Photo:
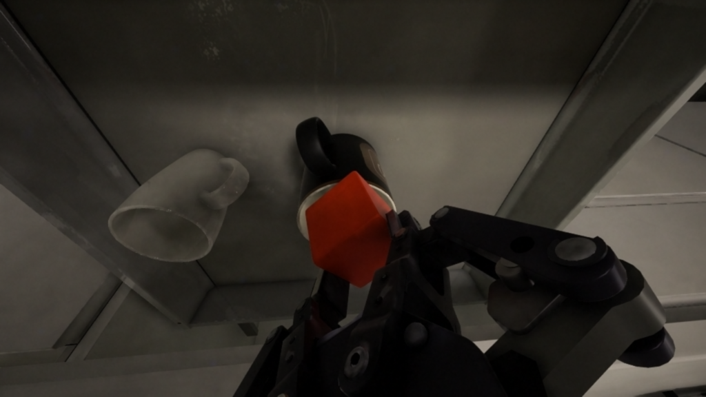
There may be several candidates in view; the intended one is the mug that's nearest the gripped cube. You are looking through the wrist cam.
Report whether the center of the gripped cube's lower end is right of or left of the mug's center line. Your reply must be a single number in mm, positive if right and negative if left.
2.4

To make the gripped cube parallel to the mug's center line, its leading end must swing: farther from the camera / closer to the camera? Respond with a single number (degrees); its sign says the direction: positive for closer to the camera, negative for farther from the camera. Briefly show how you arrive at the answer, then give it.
If it were straight, the gripped cube would be seen about 44° from end-on
It's seen about 42° from end-on
Its tail end leans 44 - 42 = 2° closer to the camera, so its leading end points farther from the camera
So: 2

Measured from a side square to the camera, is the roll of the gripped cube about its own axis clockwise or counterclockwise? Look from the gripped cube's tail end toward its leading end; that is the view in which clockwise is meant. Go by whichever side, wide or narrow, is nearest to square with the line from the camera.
Counterclockwise

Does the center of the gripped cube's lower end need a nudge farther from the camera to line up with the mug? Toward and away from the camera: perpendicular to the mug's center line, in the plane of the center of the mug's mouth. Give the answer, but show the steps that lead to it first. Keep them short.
Leading end at [348, 207], mug at [347, 221]
Gap along the axis ≈ 12.7 mm
Pushed straight in, it lands at [347, 197]
Its miss has a component of 23.8 px closer to the camera
Scale that way ≈ 0.83 px/mm
Offset = 23.8 / 0.83 = 28.7 mm
So: Yes

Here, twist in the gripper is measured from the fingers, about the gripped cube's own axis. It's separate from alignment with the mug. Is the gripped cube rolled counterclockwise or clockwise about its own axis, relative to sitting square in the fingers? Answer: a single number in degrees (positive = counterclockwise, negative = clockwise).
-1

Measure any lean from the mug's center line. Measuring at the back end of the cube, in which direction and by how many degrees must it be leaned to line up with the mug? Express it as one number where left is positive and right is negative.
+11°

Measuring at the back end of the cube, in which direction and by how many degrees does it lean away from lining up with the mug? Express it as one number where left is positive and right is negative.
-11°

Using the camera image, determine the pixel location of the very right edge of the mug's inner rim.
[393, 216]

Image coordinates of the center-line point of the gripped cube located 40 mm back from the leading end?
[364, 245]

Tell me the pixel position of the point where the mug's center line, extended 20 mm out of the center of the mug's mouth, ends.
[349, 238]

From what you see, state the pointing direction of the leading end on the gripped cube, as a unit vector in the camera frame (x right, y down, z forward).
[-0.27, -0.59, 0.76]

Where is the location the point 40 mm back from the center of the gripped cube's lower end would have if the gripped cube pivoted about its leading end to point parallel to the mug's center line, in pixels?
[353, 249]
